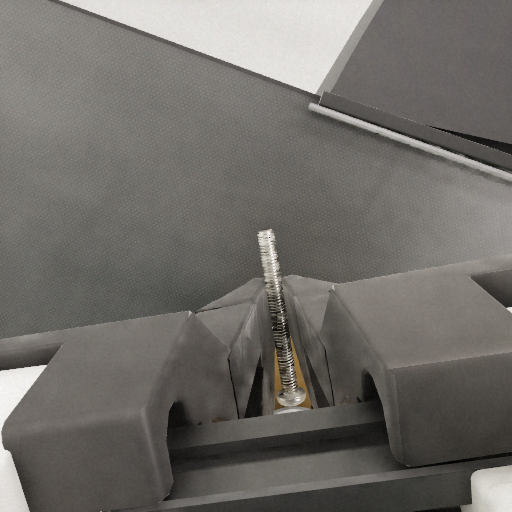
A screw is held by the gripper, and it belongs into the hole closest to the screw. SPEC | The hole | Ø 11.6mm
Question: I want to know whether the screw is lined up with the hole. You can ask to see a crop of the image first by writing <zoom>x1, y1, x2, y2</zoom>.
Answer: <zoom>200, 260, 390, 450</zoom>
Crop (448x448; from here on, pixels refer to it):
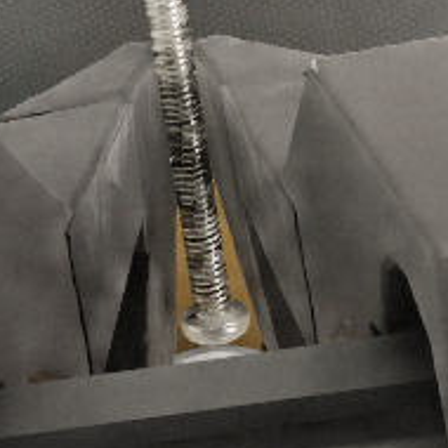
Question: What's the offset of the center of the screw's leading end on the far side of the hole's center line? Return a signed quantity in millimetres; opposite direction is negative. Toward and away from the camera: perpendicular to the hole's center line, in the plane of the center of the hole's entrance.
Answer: 5.6
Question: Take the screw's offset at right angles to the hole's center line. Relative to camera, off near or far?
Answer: Far
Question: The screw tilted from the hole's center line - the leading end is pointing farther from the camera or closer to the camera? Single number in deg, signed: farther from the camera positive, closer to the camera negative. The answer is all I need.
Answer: -5
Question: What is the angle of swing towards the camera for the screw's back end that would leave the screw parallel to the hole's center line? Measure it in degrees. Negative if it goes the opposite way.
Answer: 5
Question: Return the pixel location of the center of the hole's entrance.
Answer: [219, 382]
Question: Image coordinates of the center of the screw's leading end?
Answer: [217, 337]
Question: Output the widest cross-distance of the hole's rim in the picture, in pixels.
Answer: 118 px
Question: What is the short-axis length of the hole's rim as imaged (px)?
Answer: 65 px
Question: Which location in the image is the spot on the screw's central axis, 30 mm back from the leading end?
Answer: [173, 53]
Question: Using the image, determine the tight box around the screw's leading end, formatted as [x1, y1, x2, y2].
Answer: [184, 321, 251, 352]
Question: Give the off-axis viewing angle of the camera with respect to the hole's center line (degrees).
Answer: 58°
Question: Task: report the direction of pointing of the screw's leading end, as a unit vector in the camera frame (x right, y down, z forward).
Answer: [0.16, 0.98, 0.15]
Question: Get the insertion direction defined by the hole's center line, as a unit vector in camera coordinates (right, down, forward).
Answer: [0.08, 0.97, 0.24]
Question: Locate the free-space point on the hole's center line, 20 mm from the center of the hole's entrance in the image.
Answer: [204, 194]
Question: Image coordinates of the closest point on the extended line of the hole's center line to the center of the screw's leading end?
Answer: [217, 366]
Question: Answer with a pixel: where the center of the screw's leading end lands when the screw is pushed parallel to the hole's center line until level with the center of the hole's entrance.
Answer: [218, 352]
